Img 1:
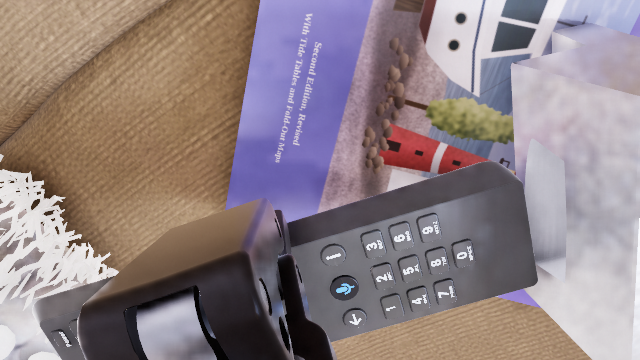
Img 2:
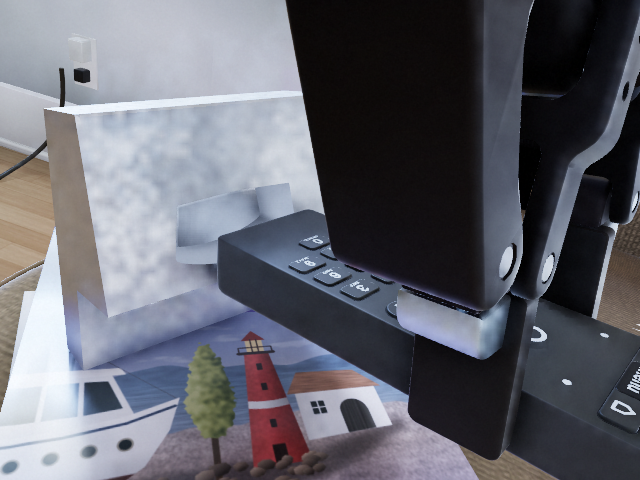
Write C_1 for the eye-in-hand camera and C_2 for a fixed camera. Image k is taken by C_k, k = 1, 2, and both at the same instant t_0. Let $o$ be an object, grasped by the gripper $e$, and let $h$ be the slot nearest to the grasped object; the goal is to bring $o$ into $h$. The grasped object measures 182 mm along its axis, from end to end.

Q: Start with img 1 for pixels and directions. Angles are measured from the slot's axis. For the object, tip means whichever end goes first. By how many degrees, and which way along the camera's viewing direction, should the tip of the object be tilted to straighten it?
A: 8° away from the camera
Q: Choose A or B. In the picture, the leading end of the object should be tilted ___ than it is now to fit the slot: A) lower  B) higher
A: A
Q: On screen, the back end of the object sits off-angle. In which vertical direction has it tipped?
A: Down
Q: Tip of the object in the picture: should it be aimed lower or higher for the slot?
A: lower
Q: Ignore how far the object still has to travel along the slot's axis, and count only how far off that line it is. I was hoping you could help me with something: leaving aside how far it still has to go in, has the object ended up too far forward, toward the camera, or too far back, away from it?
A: back
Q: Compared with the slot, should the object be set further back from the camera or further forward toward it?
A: Further forward
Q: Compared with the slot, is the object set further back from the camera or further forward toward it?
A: Further back
